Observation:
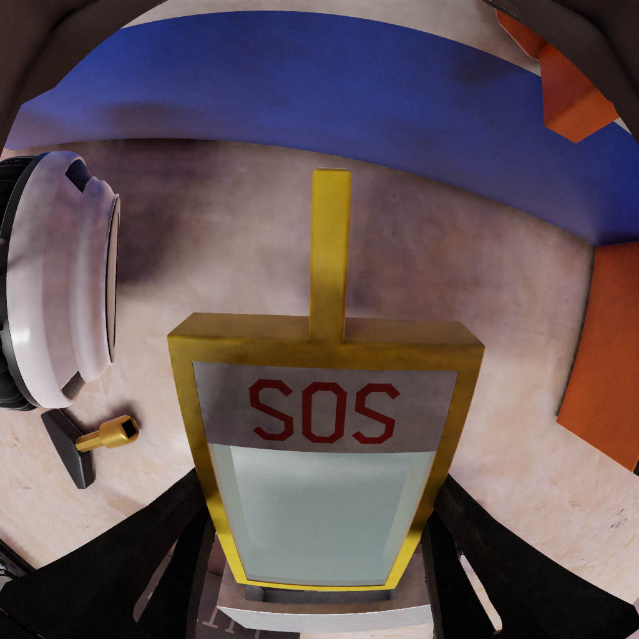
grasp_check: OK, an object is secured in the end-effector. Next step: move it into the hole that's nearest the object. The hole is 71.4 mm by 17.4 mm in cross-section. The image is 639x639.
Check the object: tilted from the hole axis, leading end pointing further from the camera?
No
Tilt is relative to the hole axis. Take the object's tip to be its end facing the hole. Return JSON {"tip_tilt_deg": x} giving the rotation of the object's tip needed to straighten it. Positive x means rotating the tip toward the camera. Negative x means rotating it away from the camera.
{"tip_tilt_deg": -2}
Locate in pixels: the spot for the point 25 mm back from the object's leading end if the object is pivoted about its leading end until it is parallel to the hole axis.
[309, 555]
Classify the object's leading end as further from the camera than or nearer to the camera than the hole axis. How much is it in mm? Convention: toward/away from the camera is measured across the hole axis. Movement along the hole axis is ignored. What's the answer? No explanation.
2.2 mm further
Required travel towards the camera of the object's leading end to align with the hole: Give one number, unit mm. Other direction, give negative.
2.2
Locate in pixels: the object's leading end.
[316, 576]
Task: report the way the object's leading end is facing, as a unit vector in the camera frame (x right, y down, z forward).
[-0.03, 0.94, 0.34]
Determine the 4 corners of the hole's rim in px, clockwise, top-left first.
[248, 570], [393, 567], [397, 598], [243, 599]
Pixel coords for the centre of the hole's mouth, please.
[319, 588]
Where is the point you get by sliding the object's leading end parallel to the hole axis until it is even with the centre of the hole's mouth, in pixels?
[318, 584]
